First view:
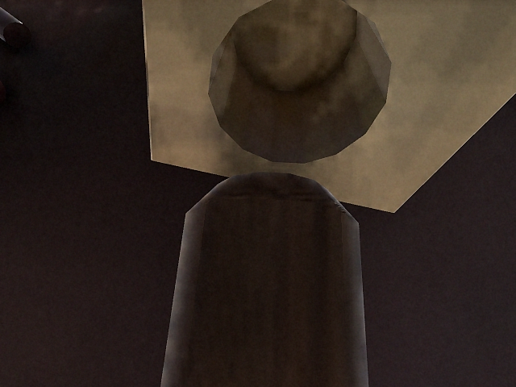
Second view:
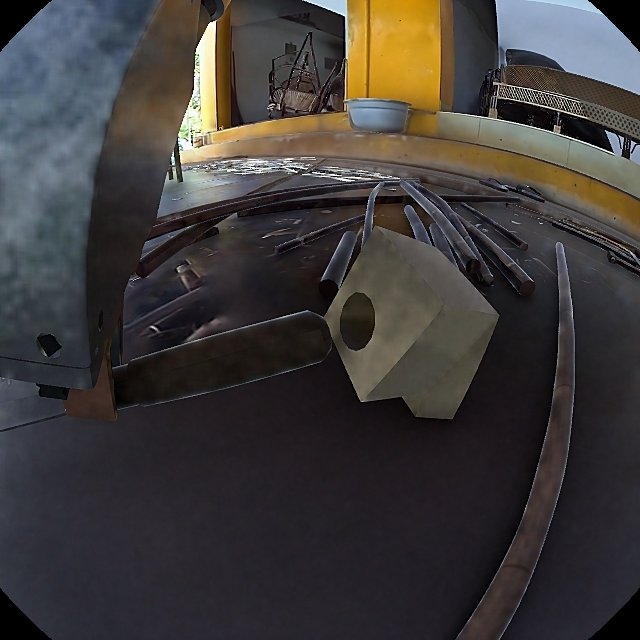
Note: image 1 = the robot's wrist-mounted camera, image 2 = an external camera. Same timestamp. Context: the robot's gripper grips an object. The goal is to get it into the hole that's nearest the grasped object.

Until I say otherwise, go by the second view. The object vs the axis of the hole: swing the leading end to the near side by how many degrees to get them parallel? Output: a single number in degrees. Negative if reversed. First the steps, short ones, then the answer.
If it were straight, the object would be seen about 60° from end-on
It's seen about 72° from end-on
Its back end leans 72 - 60 = 12° to the far side, so its leading end points to the near side
So: -12
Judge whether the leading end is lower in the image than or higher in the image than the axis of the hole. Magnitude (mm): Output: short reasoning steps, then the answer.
Leading end at (324, 333), hole at (356, 321)
Gap along the axis ≈ 14.4 mm
Pushed straight in, it lands at (346, 334)
Its miss has a component of 13.7 px toward the bottom of the picture
Scale that way ≈ 1.79 px/mm
Offset = 13.7 / 1.79 = 7.7 mm
So: Lower, 7.7 mm
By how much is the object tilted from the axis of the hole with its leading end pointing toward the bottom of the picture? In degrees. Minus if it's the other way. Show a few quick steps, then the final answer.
Leading end at (324, 333)
50 mm back along its center line: (234, 357)
If it were straight, that would be at (233, 328)
The difference has a component of 31.1 px toward the bottom of the picture
At about 2.02 px/mm, that's 31.1 / 2.02 = 15.4 mm
Its back end leans asin(15.4 / 50) = 18° that way, so its leading end points toward the top of the picture
So: -18
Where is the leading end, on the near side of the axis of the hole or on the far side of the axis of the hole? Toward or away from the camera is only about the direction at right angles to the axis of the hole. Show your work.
The second view: leading end at (324, 333), hole at (356, 321)
The first view: leading end at (271, 195), hole at (296, 98)
Let g be the gap along the axis, d the offset away from the second view's camera, and s the offset downward in the second view
s ≈ 7.7 mm
In the second view it looks 16.7 mm out along the axis: 0.8 g + 0.6 d - 0.02 s = 16.7
In the first view it looks -5.2 mm across the axis (right is positive): -0.93 d + 0.37 s = -5.2
Solving: g = 14.6 mm, d = 8.7 mm
So: Far side
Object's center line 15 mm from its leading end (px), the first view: (267, 283)
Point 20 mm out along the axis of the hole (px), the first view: (300, 174)
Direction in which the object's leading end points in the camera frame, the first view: [0.06, -0.93, 0.36]
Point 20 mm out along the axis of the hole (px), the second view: (324, 318)
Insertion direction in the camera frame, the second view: [0.87, 0.07, 0.49]
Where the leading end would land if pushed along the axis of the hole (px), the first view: (273, 145)
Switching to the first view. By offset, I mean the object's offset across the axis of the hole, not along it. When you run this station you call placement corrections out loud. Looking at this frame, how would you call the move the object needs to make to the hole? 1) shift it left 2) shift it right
2
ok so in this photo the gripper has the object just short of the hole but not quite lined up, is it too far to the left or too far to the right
too far to the left
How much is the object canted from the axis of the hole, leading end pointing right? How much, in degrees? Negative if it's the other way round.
1
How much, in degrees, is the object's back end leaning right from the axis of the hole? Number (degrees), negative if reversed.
-1
